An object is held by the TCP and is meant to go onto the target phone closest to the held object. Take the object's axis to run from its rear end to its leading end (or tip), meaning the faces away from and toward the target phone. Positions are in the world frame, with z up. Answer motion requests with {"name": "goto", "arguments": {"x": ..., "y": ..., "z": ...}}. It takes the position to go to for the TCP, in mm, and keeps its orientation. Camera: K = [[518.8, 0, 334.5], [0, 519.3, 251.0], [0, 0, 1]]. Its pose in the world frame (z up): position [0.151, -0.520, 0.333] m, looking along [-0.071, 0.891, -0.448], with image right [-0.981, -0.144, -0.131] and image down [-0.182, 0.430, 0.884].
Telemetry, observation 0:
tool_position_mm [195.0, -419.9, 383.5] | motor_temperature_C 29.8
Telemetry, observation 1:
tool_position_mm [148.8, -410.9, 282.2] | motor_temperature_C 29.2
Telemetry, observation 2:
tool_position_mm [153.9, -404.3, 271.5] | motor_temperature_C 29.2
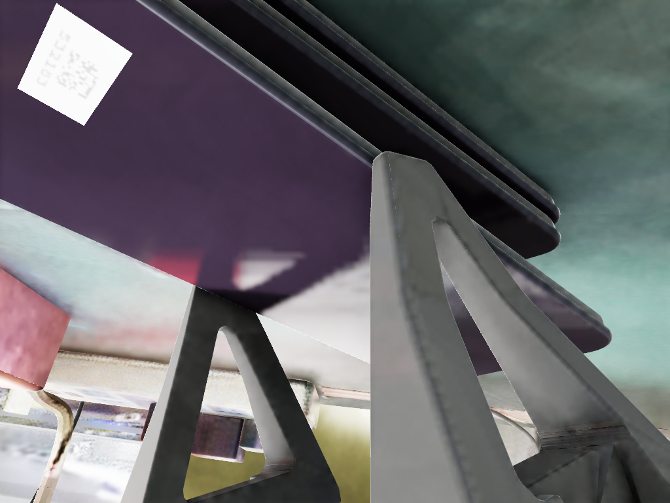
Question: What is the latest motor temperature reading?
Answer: 29.2 C

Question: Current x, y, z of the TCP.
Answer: [153.9, -404.3, 271.5]

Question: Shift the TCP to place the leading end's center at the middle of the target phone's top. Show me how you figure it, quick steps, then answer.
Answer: Now at [153.9, -404.3, 271.5]
Move by [13.0, 1.4, -20.6]
x: 153.9 + 13.0 = 166.9
y: -404.3 + 1.4 = -402.9
z: 271.5 - 20.6 = 250.9
Final answer: {"name": "goto", "arguments": {"x": 166.9, "y": -402.9, "z": 250.9}}

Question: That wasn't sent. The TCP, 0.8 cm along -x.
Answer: {"name": "goto", "arguments": {"x": 145.9, "y": -404.3, "z": 271.5}}
